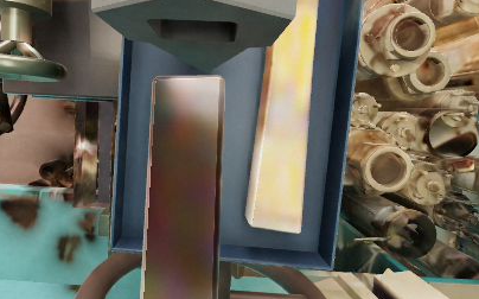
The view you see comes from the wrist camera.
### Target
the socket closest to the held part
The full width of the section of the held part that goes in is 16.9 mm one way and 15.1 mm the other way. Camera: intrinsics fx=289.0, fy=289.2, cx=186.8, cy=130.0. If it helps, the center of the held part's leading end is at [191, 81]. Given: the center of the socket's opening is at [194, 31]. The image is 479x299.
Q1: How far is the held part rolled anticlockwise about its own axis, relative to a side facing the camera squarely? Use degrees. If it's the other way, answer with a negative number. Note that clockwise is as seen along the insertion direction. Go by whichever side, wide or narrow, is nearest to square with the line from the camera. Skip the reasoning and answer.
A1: 7

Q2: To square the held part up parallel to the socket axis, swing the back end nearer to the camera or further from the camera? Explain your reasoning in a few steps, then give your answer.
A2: If it were straight, the held part would be seen about 85° from end-on
It's seen about 76° from end-on
Its back end leans 85 - 76 = 9° nearer to the camera, so its leading end points further from the camera
So: further

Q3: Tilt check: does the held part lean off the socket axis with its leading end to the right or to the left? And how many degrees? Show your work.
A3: Leading end at [191, 81]
30 mm back along its center line: [185, 202]
If it were straight, that would be at [183, 198]
The difference has a component of 2.0 px to the right
At about 3.98 px/mm, that's 2.0 / 3.98 = 0.5 mm
Its back end leans asin(0.5 / 30) = 1° that way, so its leading end points to the left
So: 1° left

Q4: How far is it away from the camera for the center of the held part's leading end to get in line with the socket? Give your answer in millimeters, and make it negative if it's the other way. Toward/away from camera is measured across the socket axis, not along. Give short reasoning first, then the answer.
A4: Leading end at [191, 81], socket at [194, 31]
Gap along the axis ≈ 9.8 mm
Pushed straight in, it lands at [194, 41]
Its miss has a component of 9.7 px further from the camera
Scale that way ≈ 1.06 px/mm
Offset = 9.7 / 1.06 = 9.2 mm
So: -9.2
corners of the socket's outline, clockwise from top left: [144, 18], [239, 22], [234, 42], [160, 39]
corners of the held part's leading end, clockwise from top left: [151, 72], [225, 74], [225, 88], [165, 87]
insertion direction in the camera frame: [0.07, -0.99, -0.08]
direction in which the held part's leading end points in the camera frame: [0.05, -1.00, 0.07]
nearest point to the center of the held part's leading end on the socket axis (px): [191, 77]
